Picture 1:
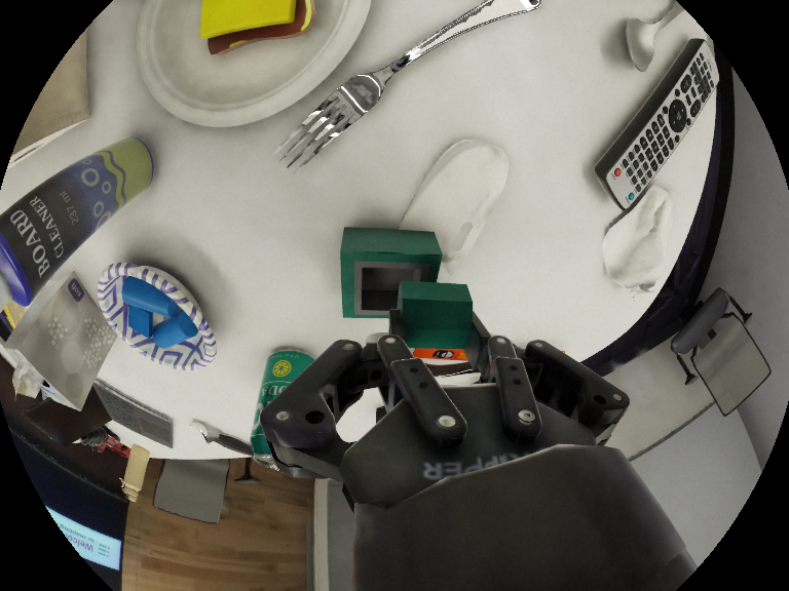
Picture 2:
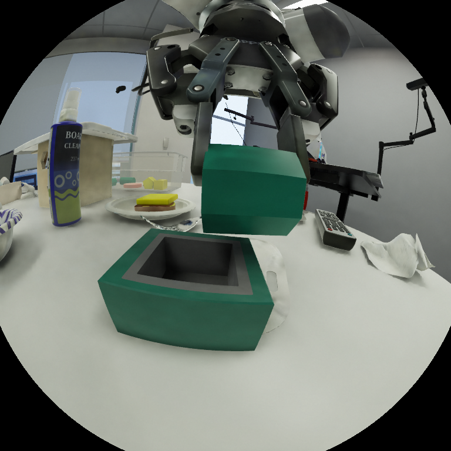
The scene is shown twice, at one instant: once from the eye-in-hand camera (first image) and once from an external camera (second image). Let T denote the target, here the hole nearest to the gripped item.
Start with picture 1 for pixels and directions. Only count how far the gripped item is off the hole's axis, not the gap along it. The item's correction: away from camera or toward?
Away from the camera.
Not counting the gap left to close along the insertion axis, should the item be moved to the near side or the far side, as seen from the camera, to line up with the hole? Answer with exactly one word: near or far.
far
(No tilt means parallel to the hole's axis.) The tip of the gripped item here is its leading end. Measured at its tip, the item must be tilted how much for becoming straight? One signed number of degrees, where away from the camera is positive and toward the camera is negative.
-2°
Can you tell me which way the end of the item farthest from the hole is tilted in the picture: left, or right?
Left
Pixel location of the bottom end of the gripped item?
[428, 295]
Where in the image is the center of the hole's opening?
[390, 290]
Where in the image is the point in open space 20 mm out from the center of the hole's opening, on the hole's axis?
[391, 310]
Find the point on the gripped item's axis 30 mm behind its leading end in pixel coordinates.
[433, 327]
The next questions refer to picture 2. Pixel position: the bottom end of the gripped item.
[244, 229]
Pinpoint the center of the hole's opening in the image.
[192, 256]
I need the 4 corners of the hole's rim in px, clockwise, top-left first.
[164, 236], [232, 243], [238, 286], [136, 273]
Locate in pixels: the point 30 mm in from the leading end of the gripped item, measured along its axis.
[249, 168]
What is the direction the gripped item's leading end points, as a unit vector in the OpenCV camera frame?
[-0.06, 0.96, 0.29]
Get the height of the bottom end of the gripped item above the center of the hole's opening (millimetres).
13.5 mm
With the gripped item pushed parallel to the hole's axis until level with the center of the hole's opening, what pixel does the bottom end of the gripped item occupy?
[240, 253]
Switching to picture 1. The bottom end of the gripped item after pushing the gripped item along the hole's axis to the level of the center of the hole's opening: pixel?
[425, 282]
